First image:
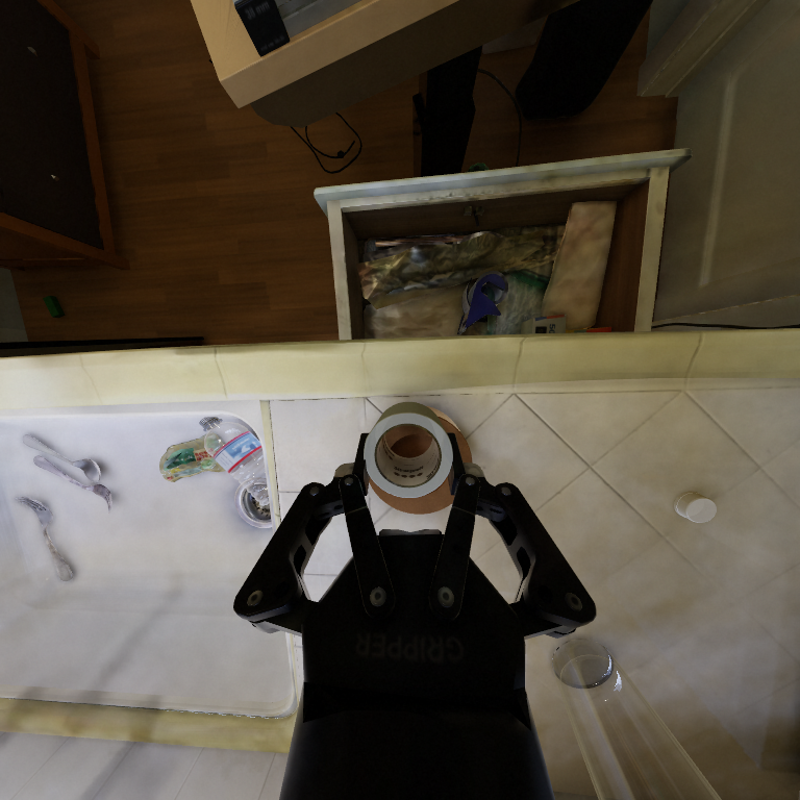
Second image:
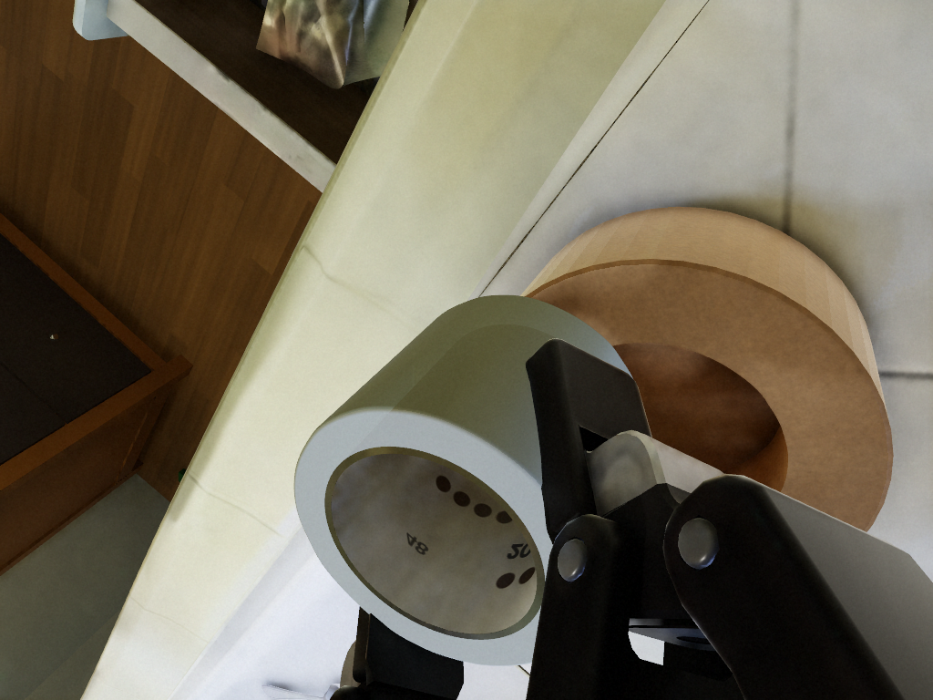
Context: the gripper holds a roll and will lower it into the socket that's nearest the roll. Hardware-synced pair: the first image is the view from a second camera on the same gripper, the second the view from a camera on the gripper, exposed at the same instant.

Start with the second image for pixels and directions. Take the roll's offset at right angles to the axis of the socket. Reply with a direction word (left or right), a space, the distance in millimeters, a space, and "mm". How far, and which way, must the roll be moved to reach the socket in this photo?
right 32.1 mm
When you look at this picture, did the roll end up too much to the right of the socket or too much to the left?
left
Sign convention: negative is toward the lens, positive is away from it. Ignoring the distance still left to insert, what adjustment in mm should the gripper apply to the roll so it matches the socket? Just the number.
4.6
